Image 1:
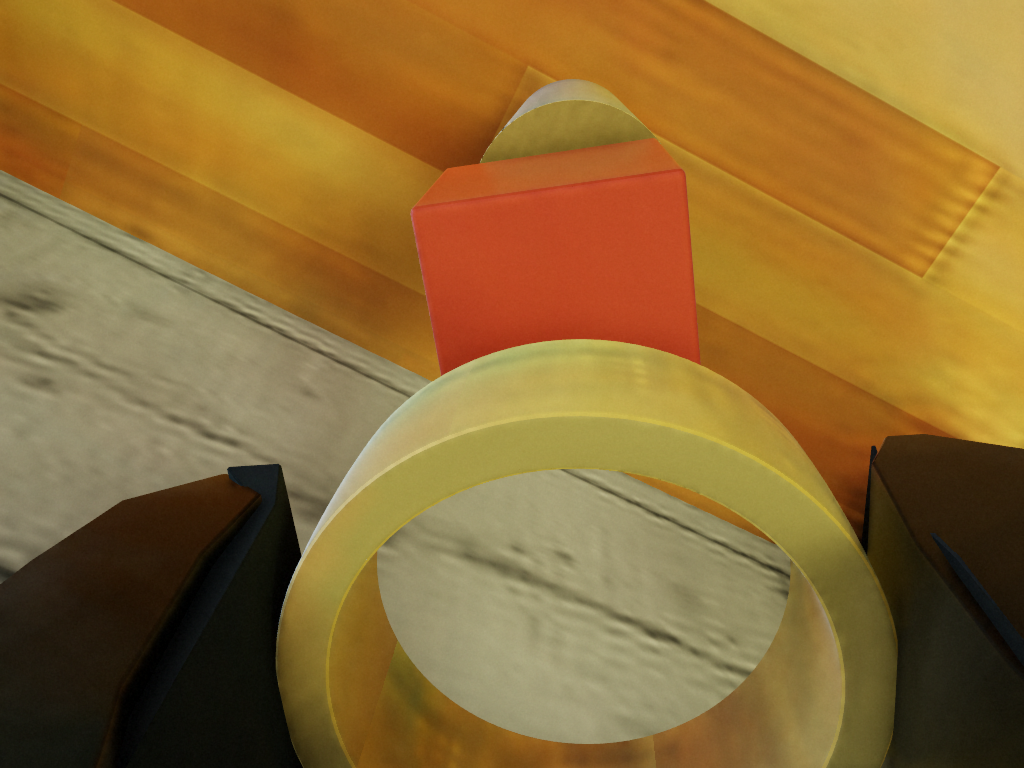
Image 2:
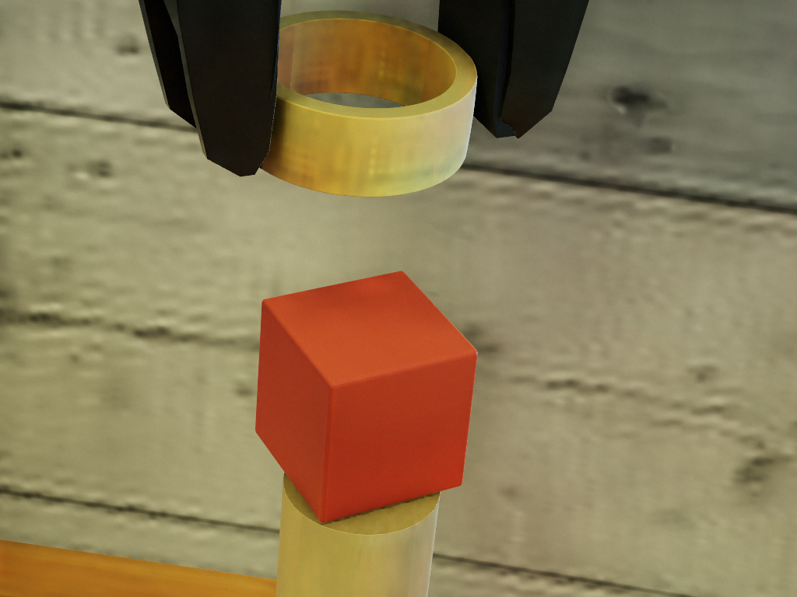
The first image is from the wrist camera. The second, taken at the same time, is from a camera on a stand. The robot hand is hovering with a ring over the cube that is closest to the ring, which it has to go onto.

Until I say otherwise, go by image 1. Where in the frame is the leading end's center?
(579, 577)

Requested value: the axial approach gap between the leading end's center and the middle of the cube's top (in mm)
31.3 mm

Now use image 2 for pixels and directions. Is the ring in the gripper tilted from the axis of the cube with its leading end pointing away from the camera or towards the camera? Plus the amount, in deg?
Away, 1°

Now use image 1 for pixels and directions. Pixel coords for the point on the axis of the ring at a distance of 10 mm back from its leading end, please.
(579, 655)

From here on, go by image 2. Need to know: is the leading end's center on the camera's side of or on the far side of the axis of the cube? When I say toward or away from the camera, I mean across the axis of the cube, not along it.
Far side

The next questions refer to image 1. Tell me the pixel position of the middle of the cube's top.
(562, 322)

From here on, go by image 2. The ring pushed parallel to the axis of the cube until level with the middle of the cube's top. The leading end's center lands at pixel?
(338, 288)

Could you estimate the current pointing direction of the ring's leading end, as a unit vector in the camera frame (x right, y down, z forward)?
[-0.11, 0.83, 0.55]

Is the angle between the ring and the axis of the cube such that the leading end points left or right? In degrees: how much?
Left, 1°

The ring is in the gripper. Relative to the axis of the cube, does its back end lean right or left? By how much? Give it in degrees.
Right, 1°

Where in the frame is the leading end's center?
(350, 137)

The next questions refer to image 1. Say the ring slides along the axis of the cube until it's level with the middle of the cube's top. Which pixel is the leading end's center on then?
(576, 424)

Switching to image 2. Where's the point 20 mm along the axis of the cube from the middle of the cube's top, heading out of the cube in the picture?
(377, 227)

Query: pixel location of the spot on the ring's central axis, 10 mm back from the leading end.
(355, 86)

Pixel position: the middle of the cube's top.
(368, 323)

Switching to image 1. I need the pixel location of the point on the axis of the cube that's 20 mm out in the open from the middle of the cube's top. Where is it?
(561, 387)

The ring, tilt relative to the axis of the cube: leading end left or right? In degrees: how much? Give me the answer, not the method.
Right, 1°
